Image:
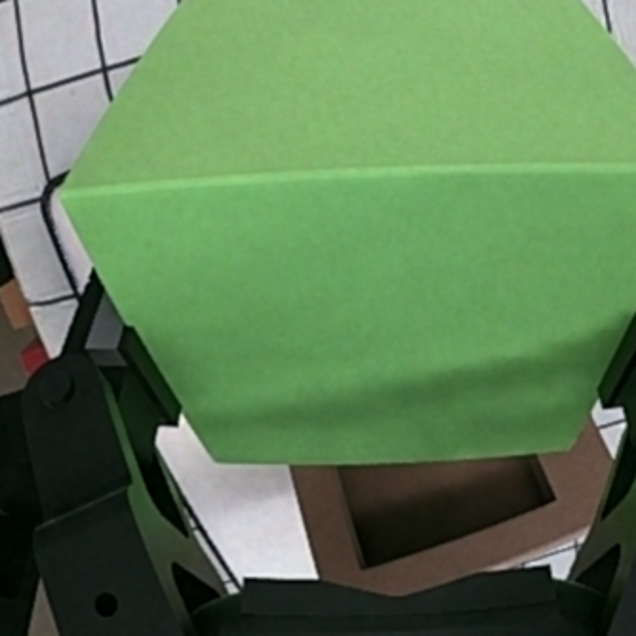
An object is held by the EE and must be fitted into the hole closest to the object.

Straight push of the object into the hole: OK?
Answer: No. Swing the object's tail end 7° left and 4° closer to the camera, pivoting on its leading end. Twist it 15° counterclockwise, as seen from its tail end. Move the object 2.6 mm right and 3.2 mm farther from the camera. Then push it straight in.

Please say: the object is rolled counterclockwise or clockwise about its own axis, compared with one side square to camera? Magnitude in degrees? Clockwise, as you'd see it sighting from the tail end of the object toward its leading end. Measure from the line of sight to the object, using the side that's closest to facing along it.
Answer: 0°
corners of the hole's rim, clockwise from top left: (310, 396), (483, 338), (557, 500), (360, 571)
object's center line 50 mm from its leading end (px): (379, 137)
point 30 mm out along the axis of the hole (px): (420, 419)
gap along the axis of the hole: 99.6 mm
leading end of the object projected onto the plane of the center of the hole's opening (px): (422, 457)
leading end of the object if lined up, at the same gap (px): (395, 307)
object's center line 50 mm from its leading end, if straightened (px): (345, 156)
